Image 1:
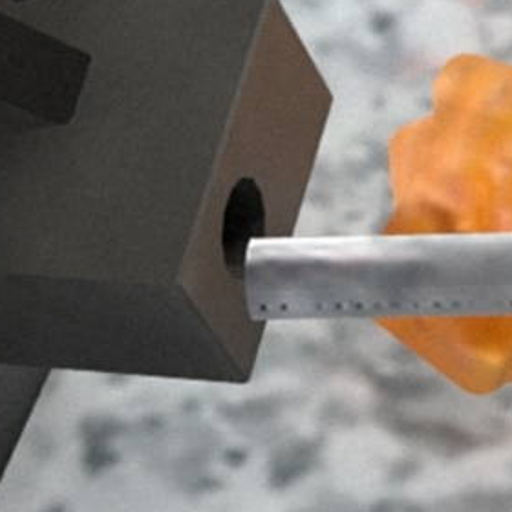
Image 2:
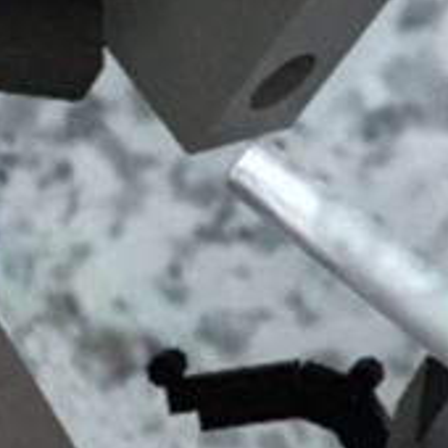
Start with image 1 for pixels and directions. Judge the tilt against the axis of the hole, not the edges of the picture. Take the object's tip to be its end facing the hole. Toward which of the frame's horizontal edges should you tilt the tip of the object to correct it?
Toward the top edge
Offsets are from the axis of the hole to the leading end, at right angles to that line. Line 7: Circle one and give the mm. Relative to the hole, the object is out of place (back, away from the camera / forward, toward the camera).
Forward, toward the camera, 8.4 mm
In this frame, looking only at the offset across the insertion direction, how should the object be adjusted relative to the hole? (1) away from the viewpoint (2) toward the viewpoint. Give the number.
1
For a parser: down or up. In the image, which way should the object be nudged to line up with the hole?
up
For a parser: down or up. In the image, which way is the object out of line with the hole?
down
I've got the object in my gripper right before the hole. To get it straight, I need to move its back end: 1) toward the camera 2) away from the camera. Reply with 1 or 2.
1
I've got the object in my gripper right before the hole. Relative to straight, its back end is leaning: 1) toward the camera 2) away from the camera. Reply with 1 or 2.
2
